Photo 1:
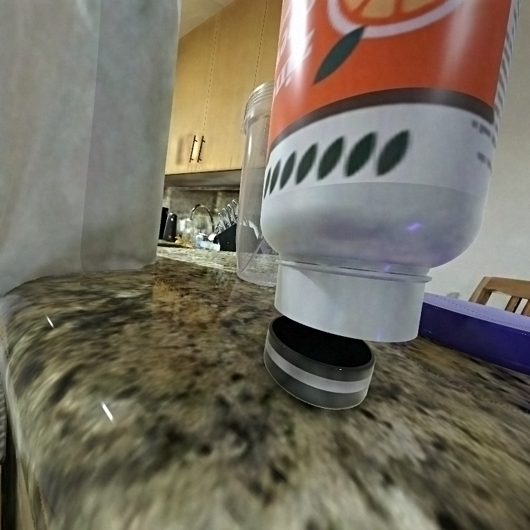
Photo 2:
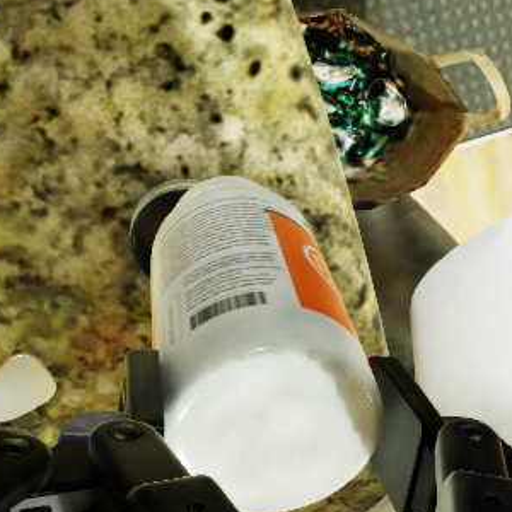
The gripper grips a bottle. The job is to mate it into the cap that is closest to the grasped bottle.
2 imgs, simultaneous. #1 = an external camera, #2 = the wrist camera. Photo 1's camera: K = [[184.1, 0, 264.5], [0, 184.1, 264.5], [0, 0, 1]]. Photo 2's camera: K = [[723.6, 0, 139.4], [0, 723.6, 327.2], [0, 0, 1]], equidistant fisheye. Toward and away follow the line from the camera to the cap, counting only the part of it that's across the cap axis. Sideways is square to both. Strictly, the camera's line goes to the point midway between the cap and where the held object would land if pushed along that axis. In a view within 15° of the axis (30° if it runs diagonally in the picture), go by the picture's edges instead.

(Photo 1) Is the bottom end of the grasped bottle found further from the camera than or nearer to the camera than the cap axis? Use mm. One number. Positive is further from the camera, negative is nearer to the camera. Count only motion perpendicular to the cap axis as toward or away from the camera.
-16.7
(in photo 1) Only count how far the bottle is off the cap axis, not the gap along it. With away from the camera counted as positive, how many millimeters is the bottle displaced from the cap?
-16.7 mm
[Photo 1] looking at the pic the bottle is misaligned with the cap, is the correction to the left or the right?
to the left
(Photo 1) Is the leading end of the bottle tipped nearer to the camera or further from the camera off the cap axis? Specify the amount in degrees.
Nearer, 2°
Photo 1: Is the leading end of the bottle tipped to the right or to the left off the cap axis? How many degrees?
Right, 5°
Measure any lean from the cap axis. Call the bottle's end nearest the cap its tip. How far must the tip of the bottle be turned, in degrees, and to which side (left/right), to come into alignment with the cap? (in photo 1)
5 degrees, left
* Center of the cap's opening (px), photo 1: [318, 334]
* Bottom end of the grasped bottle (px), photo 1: [336, 311]
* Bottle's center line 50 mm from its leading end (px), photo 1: [359, 135]
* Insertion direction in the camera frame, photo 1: [-0.17, 0.98, 0.12]
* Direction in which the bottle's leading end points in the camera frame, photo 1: [-0.11, 0.99, 0.06]
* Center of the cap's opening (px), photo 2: [185, 242]
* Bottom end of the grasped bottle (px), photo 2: [226, 227]
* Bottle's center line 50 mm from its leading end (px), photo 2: [244, 307]
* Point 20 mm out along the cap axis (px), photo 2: [188, 264]
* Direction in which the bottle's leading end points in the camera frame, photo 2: [0.00, -0.56, 0.83]
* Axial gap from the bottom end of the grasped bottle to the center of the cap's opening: 15.8 mm
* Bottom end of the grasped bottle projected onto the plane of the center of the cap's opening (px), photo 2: [221, 211]
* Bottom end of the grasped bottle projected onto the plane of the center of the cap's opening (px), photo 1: [325, 361]
